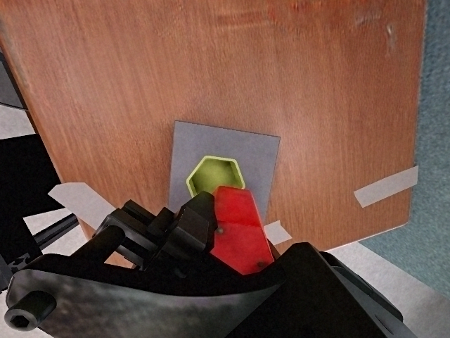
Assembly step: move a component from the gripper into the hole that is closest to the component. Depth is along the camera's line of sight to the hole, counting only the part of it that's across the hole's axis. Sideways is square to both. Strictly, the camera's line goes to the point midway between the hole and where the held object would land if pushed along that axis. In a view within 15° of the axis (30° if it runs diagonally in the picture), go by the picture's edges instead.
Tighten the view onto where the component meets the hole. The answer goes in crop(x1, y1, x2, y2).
crop(130, 100, 310, 280)
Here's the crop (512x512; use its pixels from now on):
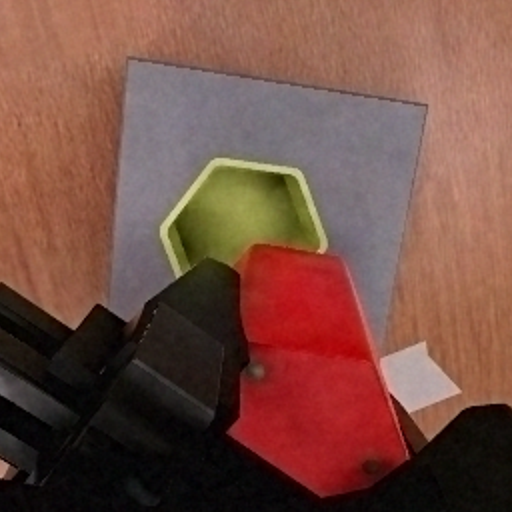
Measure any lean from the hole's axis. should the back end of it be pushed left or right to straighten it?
right
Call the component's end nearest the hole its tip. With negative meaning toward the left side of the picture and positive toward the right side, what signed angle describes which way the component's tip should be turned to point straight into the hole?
-14.1°
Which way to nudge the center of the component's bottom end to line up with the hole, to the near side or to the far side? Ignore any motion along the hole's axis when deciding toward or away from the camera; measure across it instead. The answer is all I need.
Near side
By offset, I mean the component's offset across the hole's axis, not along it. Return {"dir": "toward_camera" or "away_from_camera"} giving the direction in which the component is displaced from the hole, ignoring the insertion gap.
{"dir": "away_from_camera"}
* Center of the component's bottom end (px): (282, 317)
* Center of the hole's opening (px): (244, 239)
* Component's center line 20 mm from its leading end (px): (281, 370)
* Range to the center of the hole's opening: 12.2 cm
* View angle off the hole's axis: 17.4°
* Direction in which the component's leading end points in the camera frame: [0.04, -0.28, 0.96]
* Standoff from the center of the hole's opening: 16.9 mm
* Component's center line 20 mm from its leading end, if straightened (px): (302, 360)
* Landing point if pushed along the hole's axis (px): (270, 291)
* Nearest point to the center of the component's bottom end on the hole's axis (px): (252, 258)
